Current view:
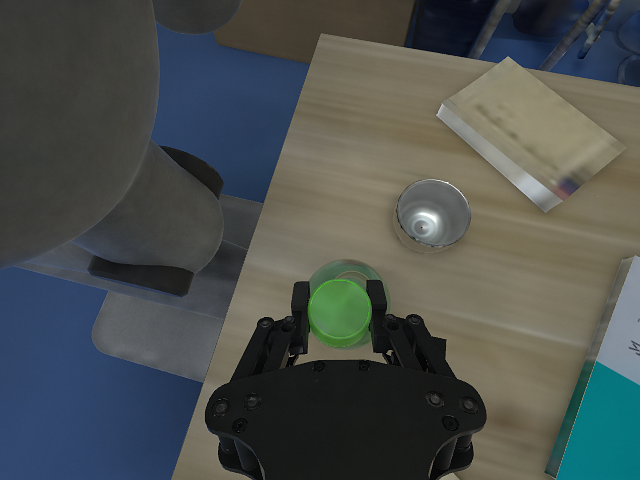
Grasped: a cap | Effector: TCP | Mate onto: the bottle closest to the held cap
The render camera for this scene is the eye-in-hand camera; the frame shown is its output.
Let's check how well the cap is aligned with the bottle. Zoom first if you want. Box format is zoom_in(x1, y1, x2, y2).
zoom_in(300, 240, 470, 410)
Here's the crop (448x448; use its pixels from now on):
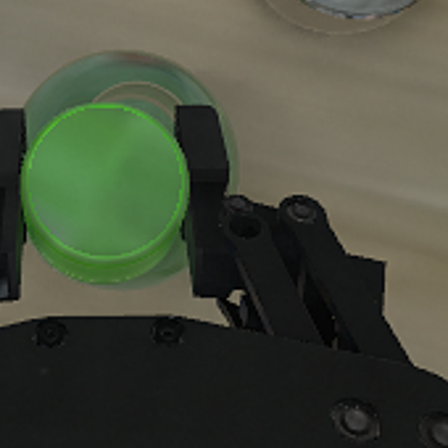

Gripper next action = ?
Swing the cap's back end 9° down in the image, pivoting on its lower end. Move the cap 8 mm right and 15 mm up in the image. Then push it straight on.

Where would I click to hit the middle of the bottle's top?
(137, 137)

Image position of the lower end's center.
(102, 203)

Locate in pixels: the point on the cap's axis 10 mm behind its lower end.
(102, 189)

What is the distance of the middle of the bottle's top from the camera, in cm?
19.5 cm

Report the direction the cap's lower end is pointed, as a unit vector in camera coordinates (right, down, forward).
[0.05, 0.45, 0.89]

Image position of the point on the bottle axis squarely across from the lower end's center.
(141, 124)

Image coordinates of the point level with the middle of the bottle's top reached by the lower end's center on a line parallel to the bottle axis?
(101, 210)
